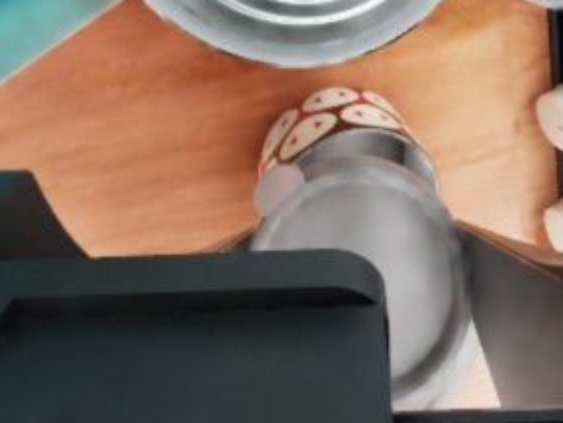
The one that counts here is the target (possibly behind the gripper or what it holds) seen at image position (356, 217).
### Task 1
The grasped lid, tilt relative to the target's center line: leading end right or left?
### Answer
Right
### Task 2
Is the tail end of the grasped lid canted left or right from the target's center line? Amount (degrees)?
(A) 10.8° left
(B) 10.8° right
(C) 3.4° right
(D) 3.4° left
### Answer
A
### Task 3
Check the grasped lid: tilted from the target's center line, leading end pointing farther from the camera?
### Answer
Yes
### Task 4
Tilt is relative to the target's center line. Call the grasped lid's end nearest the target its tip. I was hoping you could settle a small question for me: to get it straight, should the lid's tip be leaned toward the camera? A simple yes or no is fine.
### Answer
Yes
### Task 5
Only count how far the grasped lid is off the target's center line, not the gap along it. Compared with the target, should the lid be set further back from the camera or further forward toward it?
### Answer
Further forward
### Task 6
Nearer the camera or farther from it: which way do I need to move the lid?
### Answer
Nearer the camera.
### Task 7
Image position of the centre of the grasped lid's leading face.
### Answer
[356, 267]
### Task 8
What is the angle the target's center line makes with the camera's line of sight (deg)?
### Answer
42.0
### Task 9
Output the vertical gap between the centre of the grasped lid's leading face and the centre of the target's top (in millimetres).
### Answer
11.0
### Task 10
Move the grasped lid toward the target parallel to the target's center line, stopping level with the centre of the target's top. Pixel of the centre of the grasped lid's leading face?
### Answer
[348, 238]
